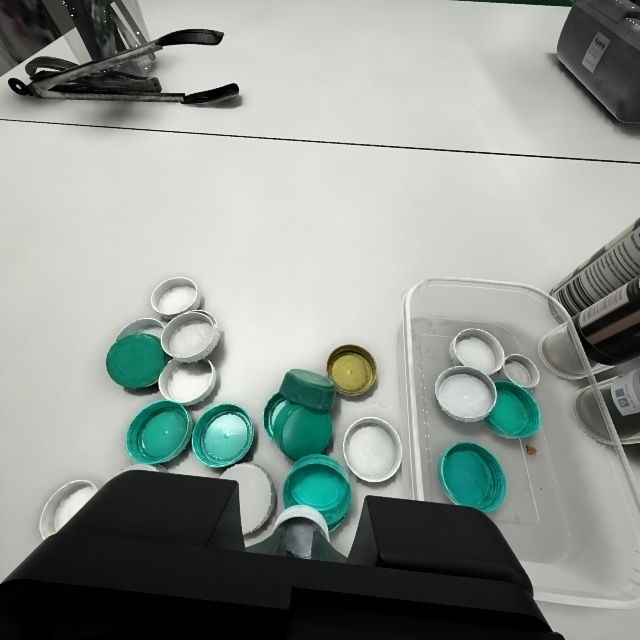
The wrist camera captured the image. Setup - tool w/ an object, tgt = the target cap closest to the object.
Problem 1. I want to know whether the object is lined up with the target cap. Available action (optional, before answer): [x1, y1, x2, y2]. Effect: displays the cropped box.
[240, 440, 400, 600]
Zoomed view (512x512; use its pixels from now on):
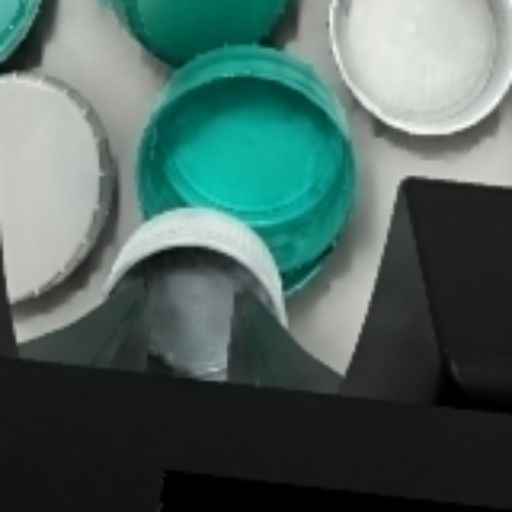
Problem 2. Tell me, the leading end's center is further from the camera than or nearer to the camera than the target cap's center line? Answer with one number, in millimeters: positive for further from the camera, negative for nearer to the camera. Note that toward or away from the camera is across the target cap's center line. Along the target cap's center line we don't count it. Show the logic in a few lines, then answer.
Leading end at [196, 287], target cap at [245, 178]
Gap along the axis ≈ 27.3 mm
Pushed straight in, it lands at [215, 160]
Its miss has a component of 13.3 px nearer to the camera
Scale that way ≈ 5.0 px/mm
Offset = 13.3 / 5.0 = 2.7 mm
=> -2.7
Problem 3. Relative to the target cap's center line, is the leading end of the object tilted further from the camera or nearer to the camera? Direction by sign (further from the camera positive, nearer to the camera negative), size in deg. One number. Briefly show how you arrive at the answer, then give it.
If it were straight, the object would be seen about 44° from end-on
It's seen about 36° from end-on
Its rear end leans 44 - 36 = 8° nearer to the camera, so its leading end points further from the camera
=> 8
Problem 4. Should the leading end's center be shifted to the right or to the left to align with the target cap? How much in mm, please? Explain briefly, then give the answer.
Leading end at [196, 287], target cap at [245, 178]
Gap along the axis ≈ 27.3 mm
Pushed straight in, it lands at [215, 160]
Its miss has a component of 31.8 px to the left
Scale that way ≈ 5.45 px/mm
Offset = 31.8 / 5.45 = 5.8 mm
=> 5.8 mm right
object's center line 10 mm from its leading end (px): [189, 339]
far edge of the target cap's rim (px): [233, 274]
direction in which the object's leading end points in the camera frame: [0.04, 0.02, 1.00]
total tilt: 8 deg
